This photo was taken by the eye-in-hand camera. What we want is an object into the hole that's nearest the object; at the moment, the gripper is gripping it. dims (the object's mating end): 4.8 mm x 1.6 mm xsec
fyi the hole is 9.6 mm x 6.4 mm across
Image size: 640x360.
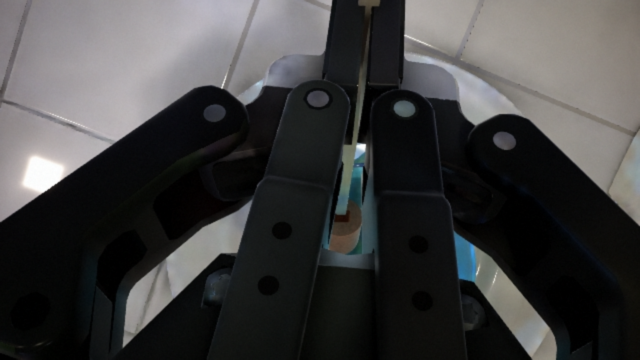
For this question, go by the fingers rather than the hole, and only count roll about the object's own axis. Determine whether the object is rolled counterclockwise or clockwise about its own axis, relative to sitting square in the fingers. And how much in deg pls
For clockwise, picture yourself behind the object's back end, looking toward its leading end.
4 degrees counterclockwise

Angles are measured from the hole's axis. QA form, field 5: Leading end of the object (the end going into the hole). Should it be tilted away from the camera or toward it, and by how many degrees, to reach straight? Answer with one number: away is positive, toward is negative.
-9°

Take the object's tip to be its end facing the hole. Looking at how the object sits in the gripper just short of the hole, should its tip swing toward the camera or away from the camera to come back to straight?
Its tip should swing 9° toward the camera.

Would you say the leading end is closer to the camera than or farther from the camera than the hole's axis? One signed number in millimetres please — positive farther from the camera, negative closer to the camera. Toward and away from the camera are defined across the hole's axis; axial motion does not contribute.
-2

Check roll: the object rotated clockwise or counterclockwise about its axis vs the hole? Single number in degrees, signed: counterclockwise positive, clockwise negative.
-3
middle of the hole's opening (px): (340, 216)
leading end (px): (340, 213)
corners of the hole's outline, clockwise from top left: (330, 210), (350, 210), (350, 222), (330, 222)
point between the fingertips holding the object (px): (368, 3)
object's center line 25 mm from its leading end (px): (343, 193)
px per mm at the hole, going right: 2.1
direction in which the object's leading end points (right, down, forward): [-0.01, 0.39, 0.92]
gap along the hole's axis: 6 mm
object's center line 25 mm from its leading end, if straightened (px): (344, 185)
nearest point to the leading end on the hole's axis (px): (341, 209)
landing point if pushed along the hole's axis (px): (340, 219)
